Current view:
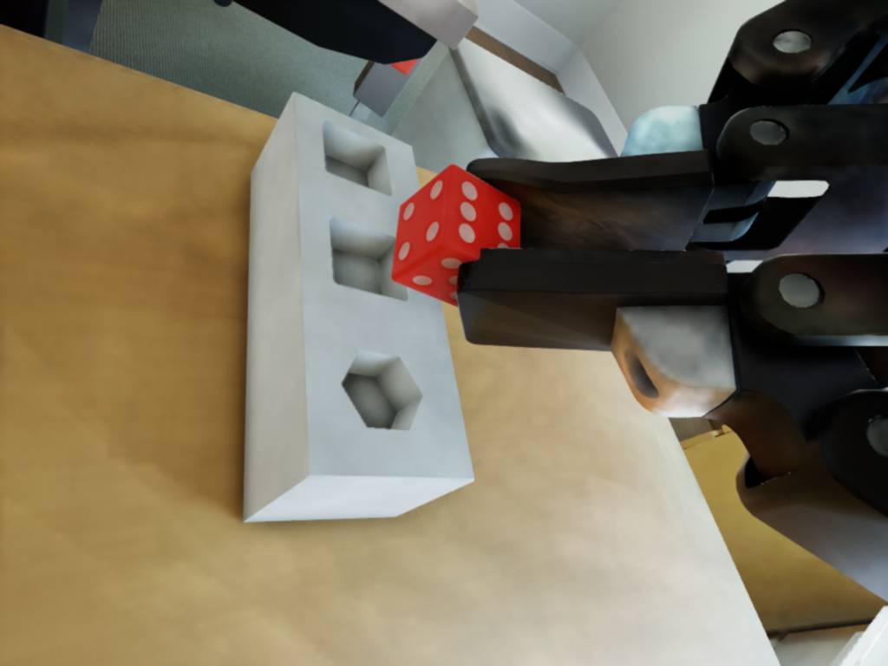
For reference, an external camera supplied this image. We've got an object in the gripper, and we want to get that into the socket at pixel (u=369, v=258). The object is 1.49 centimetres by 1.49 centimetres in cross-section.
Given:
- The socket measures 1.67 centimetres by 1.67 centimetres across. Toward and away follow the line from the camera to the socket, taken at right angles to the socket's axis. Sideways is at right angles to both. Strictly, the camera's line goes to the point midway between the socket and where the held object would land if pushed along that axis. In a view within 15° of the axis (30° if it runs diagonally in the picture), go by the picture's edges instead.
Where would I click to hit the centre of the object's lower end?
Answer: [429, 258]
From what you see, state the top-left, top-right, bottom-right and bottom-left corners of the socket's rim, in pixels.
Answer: [328, 214], [399, 238], [408, 302], [333, 283]
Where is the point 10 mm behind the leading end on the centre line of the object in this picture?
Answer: [466, 234]
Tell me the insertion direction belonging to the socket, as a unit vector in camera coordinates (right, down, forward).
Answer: [-0.59, 0.47, 0.65]
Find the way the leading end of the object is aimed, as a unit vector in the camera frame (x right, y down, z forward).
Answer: [-0.61, 0.26, 0.75]
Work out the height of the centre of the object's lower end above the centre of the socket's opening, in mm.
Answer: 16.3 mm
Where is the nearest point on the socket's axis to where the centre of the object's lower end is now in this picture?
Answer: [413, 208]
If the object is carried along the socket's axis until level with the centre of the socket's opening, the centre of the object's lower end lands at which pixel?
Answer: [381, 305]
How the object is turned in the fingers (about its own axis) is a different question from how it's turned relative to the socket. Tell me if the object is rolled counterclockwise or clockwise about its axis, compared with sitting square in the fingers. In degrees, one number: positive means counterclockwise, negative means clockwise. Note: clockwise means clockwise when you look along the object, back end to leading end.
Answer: 1
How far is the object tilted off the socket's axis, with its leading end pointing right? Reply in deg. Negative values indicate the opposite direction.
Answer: -8
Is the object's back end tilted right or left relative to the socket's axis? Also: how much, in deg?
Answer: right, 8°
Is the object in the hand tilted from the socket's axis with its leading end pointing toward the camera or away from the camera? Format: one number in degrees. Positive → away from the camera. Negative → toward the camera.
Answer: 10
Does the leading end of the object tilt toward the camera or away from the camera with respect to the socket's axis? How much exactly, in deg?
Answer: away, 10°
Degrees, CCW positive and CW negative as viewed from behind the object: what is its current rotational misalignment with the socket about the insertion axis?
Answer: -7°
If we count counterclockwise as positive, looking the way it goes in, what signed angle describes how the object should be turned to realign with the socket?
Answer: 7°
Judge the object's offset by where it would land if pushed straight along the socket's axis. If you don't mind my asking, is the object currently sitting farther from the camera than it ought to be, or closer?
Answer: closer
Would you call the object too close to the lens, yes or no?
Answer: Yes
